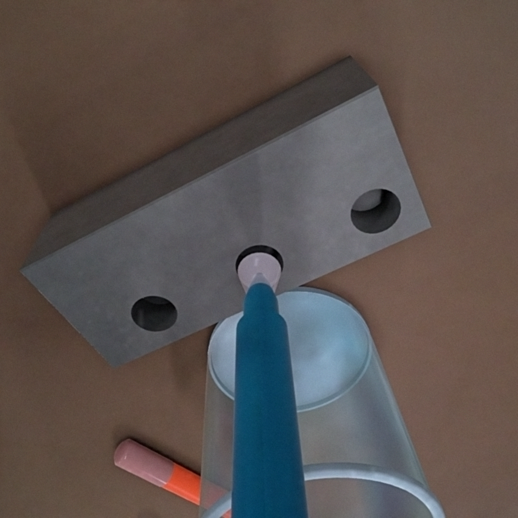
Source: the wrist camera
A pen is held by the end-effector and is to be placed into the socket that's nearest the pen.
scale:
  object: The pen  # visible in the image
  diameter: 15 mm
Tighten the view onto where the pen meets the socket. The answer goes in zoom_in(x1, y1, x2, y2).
zoom_in(180, 230, 370, 420)
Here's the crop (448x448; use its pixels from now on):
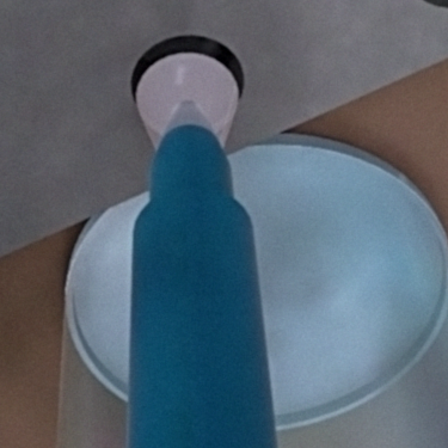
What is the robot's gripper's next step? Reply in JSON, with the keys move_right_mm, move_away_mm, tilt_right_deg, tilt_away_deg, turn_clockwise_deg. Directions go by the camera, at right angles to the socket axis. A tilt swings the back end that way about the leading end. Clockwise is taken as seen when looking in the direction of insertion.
{"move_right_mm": 0.2, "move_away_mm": 0.2, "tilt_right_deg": 2, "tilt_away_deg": 4, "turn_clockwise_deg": 0}
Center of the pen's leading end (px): (187, 90)
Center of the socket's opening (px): (187, 83)
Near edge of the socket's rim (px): (182, 35)
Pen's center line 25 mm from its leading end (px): (191, 188)
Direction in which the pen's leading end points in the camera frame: [-0.02, -0.50, 0.87]
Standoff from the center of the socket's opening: 2.2 mm
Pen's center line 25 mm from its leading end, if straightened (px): (198, 197)
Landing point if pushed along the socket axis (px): (186, 82)
